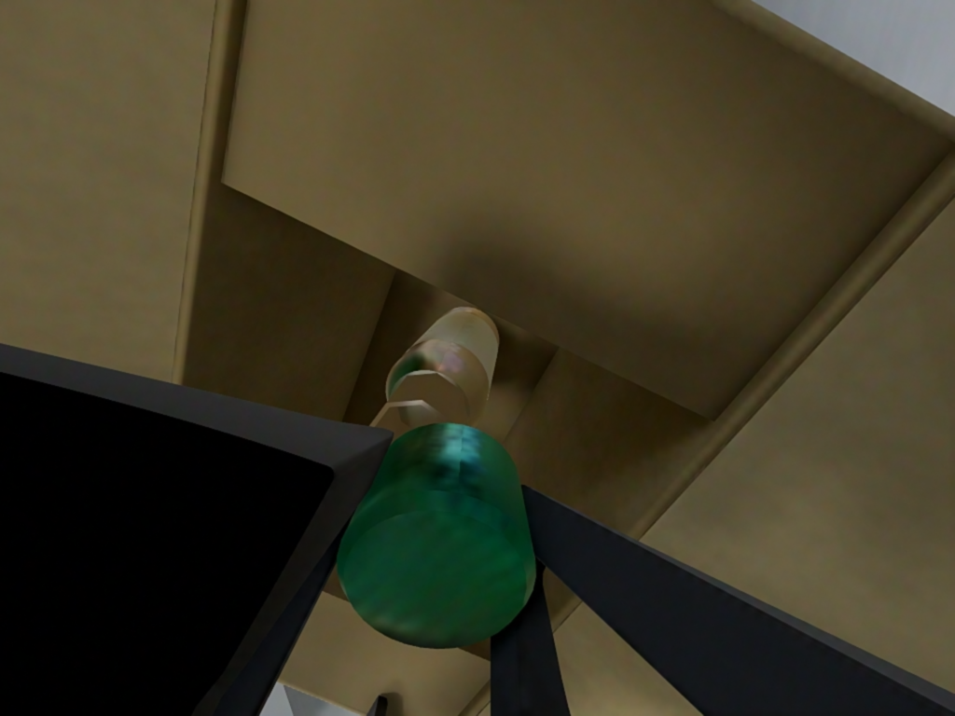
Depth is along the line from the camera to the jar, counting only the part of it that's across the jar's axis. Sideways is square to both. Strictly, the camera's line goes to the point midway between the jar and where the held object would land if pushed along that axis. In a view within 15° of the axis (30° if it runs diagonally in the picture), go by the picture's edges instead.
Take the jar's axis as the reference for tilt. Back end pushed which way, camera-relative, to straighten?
Away from the camera.
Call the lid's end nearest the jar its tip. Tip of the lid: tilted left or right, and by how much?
Left by 5°
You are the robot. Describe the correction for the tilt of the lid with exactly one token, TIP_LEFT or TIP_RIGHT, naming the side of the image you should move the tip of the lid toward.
TIP_RIGHT
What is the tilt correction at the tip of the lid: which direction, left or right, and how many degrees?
Right, 5°
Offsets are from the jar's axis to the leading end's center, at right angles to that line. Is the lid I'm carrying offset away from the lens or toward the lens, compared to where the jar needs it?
It's offset toward the lens.
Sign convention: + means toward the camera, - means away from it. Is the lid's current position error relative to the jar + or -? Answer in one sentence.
The error is +.
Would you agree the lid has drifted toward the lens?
Yes
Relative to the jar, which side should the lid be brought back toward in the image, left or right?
Left
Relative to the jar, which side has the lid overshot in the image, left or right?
Right
